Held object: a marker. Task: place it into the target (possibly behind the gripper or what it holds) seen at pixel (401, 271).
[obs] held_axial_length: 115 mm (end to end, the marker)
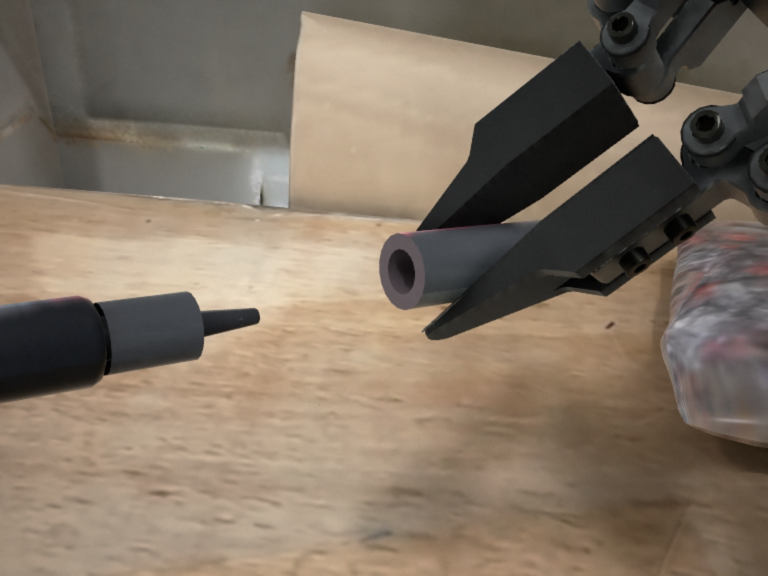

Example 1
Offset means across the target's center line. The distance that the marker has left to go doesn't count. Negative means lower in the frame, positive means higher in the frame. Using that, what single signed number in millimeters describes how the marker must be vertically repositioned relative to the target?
+4.6 mm

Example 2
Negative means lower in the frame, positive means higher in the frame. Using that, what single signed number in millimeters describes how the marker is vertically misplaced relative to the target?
-4.6 mm

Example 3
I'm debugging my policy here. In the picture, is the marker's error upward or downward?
Downward
